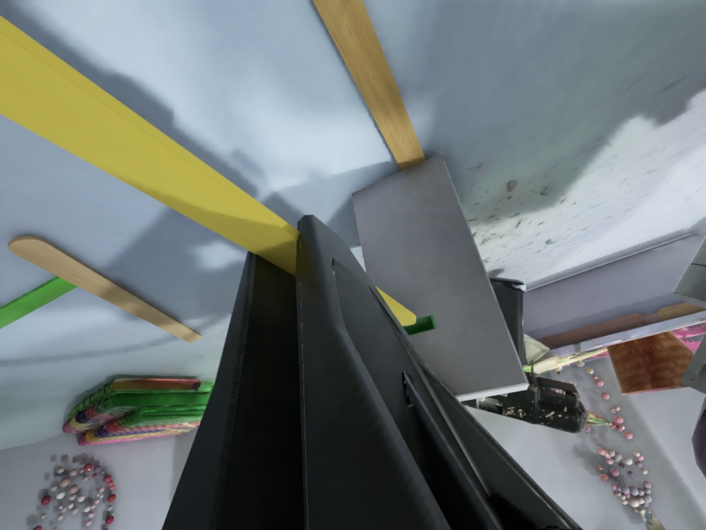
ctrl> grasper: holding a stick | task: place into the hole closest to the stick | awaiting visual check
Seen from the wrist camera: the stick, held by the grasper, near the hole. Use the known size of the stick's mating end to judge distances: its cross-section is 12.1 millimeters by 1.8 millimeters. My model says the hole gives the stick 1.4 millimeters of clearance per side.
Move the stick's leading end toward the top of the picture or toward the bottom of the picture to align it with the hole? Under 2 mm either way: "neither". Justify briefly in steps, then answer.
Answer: Leading end at [404, 323], hole at [411, 327]
Gap along the axis ≈ 7.6 mm
Pushed straight in, it lands at [411, 327]
Its miss has a component of 0.2 px toward the top of the picture
Scale that way ≈ 2.9 px/mm
Offset = 0.2 / 2.9 = 0.1 mm
Final answer: neither

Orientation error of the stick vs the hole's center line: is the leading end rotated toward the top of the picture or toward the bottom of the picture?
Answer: down

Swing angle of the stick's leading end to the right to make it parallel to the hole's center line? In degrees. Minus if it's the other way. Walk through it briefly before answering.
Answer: Leading end at [404, 323]
50 mm back along its center line: [297, 256]
If it were straight, that would be at [327, 271]
The difference has a component of 34.9 px to the left
At about 4.21 px/mm, that's 34.9 / 4.21 = 8.3 mm
Its rear end leans asin(8.3 / 50) = 10° that way, so its leading end points to the right
Final answer: -10

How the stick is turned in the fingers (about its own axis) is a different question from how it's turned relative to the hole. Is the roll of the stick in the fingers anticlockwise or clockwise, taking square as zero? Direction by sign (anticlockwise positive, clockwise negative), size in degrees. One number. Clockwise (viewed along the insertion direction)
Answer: -17

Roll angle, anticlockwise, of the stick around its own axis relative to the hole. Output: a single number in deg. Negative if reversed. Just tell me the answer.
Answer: -12
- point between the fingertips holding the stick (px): [320, 261]
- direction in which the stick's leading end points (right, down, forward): [0.58, 0.42, 0.70]
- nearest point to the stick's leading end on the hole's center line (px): [404, 323]
